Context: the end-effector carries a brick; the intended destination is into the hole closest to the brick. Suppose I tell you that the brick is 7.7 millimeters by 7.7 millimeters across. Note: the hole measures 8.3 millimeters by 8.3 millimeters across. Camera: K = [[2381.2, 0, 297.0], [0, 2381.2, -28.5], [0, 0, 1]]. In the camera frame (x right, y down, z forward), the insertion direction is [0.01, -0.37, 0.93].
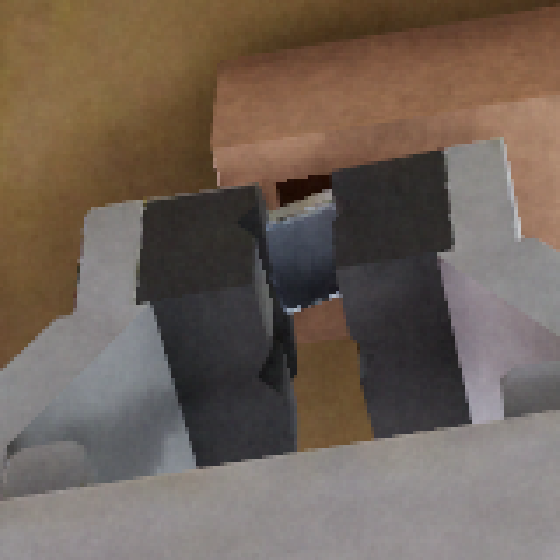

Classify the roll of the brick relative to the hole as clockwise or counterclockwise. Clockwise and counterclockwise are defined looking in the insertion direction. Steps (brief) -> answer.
Across its leading end, its midline runs from (304, 198) to (336, 280)
Matched to the hole, that would run from (313, 195) to (327, 282)
So it's rolled about 12° counterclockwise
Answer: counterclockwise
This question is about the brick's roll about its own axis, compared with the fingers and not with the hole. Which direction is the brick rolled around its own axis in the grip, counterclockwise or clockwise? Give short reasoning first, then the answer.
Across its leading end, its midline runs from (304, 198) to (336, 280)
Square in the fingers, that would run from (312, 195) to (328, 282)
So it's rolled about 11° counterclockwise
Answer: counterclockwise
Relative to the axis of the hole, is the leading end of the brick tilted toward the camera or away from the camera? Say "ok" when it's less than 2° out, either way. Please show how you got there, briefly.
Leading end at (320, 239)
10 mm back along its center line: (312, 256)
If it were straight, that would be at (320, 296)
The difference has a component of 36.2 px toward the camera
At about 10.57 px/mm, that's 36.2 / 10.57 = 3.4 mm
Its back end leans asin(3.4 / 10) = 20° that way, so its leading end points away from the camera
Answer: away
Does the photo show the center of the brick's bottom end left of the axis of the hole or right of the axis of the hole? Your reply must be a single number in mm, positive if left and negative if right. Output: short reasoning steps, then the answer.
Leading end at (320, 239), hole at (321, 217)
Gap along the axis ≈ 4.0 mm
Pushed straight in, it lands at (320, 217)
Its miss has a component of 1.2 px left
Scale that way ≈ 11.24 px/mm
Offset = 1.2 / 11.24 = 0.1 mm
Answer: 0.1
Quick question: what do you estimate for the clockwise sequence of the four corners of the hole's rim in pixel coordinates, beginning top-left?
(267, 183), (360, 168), (375, 251), (284, 265)
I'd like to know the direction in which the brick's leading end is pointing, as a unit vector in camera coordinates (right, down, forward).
[0.08, -0.03, 1.00]
